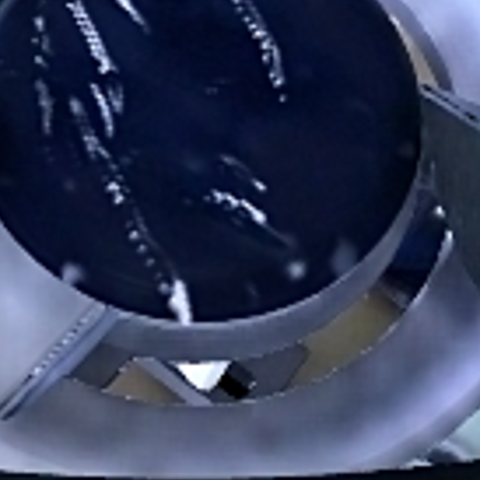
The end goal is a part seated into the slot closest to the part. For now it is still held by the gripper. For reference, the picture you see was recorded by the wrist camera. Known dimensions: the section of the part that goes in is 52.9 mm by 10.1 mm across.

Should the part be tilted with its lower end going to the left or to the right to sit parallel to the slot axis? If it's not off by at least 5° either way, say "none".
none

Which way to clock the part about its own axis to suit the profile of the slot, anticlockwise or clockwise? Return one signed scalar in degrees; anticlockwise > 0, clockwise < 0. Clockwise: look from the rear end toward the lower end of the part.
+2

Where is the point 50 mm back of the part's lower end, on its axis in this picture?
(165, 311)

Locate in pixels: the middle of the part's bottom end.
(161, 342)

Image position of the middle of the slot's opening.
(196, 350)

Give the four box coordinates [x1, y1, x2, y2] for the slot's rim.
[133, 299, 259, 402]

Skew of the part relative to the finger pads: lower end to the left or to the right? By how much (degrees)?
0°

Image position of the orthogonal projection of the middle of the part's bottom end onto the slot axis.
(199, 341)

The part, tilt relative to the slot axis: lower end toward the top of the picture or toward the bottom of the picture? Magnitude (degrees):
down, 1°

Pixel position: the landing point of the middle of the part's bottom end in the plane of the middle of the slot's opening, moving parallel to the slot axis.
(160, 351)

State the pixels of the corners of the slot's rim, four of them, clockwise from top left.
(153, 299), (259, 378), (240, 402), (133, 321)
